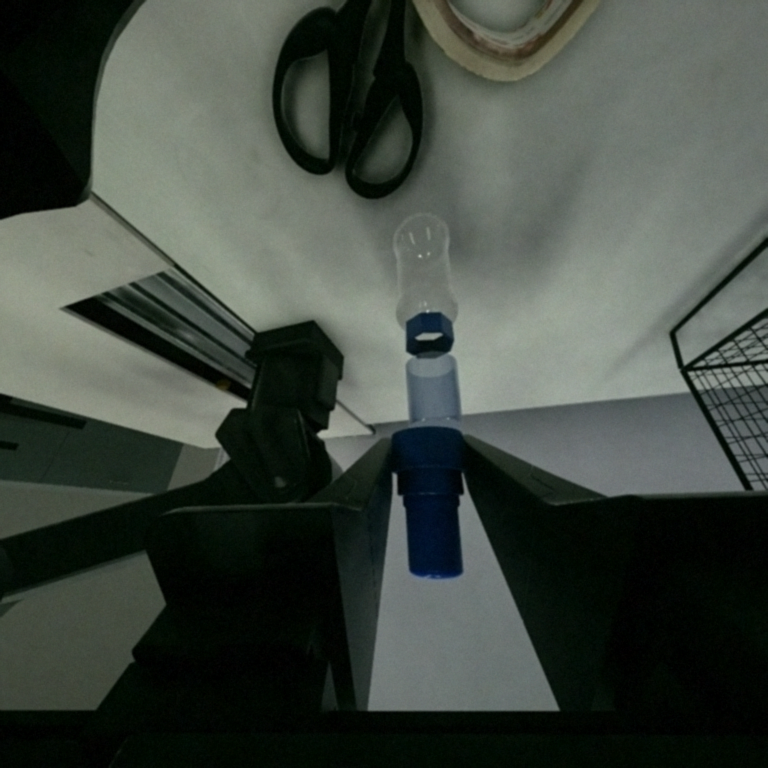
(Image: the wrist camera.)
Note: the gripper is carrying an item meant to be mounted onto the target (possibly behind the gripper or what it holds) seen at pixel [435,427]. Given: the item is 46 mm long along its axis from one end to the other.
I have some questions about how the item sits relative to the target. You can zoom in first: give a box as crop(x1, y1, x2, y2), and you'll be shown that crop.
crop(300, 340, 550, 590)
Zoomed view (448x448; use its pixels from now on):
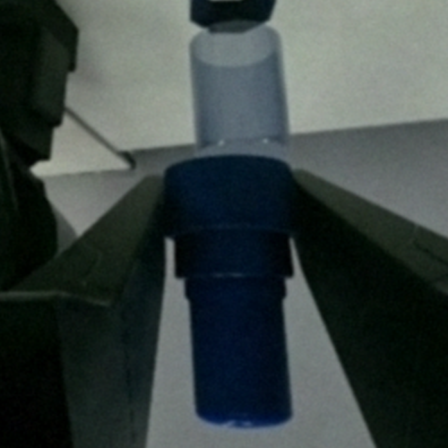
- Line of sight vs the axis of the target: 72°
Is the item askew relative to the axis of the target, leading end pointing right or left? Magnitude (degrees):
1° left
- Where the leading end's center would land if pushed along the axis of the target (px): (225, 159)
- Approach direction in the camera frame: [0.01, -0.89, 0.46]
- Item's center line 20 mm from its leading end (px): (233, 268)
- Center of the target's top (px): (243, 156)
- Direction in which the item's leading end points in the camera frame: [0.00, -0.90, 0.44]
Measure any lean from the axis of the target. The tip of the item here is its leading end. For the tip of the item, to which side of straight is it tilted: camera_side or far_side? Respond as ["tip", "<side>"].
["tip", "camera_side"]
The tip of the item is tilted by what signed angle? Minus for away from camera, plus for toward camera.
+2°
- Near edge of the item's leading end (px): (223, 153)
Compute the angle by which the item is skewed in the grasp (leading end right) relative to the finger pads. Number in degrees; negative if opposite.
1
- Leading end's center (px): (226, 171)
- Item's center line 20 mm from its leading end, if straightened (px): (231, 268)
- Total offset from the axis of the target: 4 mm
